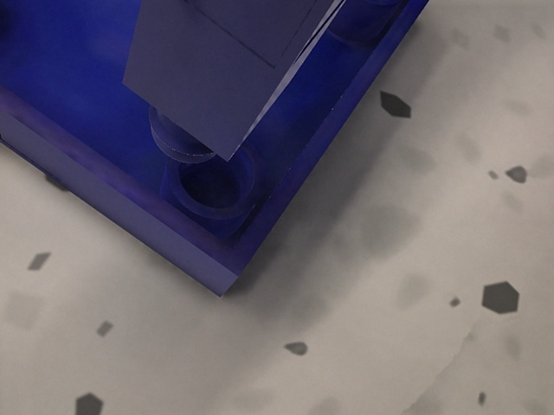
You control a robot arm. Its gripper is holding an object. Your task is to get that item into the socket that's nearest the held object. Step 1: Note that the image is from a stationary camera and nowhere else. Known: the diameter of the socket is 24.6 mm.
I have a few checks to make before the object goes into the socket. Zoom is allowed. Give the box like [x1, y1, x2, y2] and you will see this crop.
[70, 0, 410, 340]
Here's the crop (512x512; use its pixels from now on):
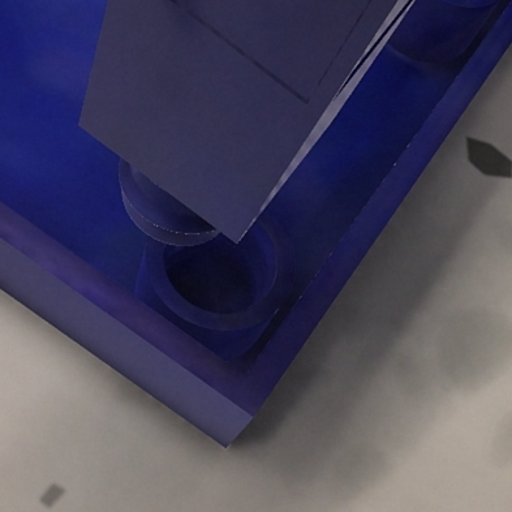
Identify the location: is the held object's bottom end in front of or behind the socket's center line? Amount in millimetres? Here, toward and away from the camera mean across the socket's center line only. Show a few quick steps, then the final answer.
Bottom at [177, 196], socket at [221, 259]
Gap along the axis ≈ 29.3 mm
Pushed straight in, it lands at [158, 258]
Its miss has a component of 22.1 px toward the viewer
Scale that way ≈ 4.25 px/mm
Offset = 22.1 / 4.25 = 5.2 mm
Answer: in front, 5.2 mm
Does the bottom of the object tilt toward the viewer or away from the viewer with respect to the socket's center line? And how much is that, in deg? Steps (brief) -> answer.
Bottom at [177, 196]
50 mm back along its center line: [256, 30]
If it were straight, that would be at [227, 31]
The difference has a component of 13.7 px away from the viewer
At about 5.96 px/mm, that's 13.7 / 5.96 = 2.3 mm
Its back end leans asin(2.3 / 50) = 3° that way, so its bottom points toward the viewer
Answer: toward, 3°
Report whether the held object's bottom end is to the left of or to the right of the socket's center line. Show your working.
Bottom at [177, 196], socket at [221, 259]
Gap along the axis ≈ 29.3 mm
Pushed straight in, it lands at [158, 258]
Its miss has a component of 58.7 px to the left
Scale that way ≈ 4.72 px/mm
Offset = 58.7 / 4.72 = 12.4 mm
Answer: left
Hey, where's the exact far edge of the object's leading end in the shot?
[195, 152]
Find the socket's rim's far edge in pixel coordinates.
[239, 210]
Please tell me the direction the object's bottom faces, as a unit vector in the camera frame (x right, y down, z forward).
[-0.34, 0.35, 0.87]
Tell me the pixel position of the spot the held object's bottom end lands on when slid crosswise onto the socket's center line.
[249, 198]
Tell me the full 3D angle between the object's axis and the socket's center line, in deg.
5°
